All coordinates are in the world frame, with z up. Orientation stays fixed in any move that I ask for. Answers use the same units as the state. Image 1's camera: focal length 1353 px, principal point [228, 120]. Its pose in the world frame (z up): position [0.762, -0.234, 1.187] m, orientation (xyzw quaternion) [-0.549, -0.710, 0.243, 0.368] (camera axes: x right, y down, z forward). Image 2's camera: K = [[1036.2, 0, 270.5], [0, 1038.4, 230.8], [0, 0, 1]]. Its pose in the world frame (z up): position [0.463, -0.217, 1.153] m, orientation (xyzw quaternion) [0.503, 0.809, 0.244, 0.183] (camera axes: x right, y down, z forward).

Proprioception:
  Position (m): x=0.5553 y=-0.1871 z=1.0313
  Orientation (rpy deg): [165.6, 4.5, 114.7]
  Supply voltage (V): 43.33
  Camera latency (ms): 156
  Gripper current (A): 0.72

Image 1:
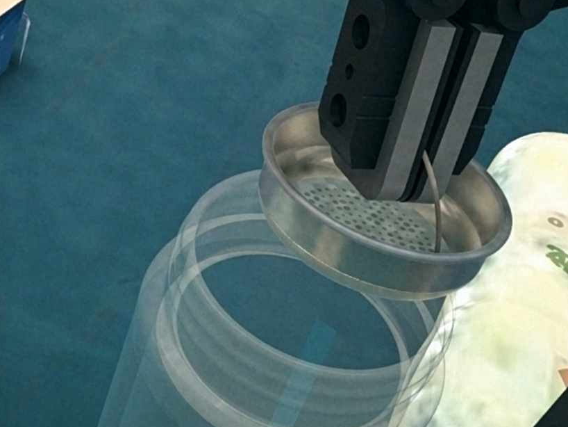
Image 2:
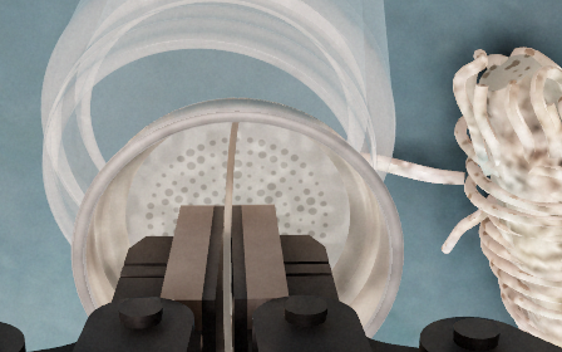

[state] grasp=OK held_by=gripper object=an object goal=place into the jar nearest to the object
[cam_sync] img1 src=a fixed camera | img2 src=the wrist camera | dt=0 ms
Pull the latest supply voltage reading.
43.33 V
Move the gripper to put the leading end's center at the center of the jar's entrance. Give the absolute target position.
x=0.5576 y=-0.1928 z=1.0229
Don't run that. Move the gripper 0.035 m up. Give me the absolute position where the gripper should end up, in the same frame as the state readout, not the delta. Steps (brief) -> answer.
Now at x=0.5553 y=-0.1871 z=1.0313
Move by x=0.0000 y=0.0000 z=0.0350
x: 0.5553 + 0.0000 = 0.5553
y: -0.1871 + 0.0000 = -0.1871
z: 1.0313 + 0.0350 = 1.0663
Answer: x=0.5553 y=-0.1871 z=1.0663
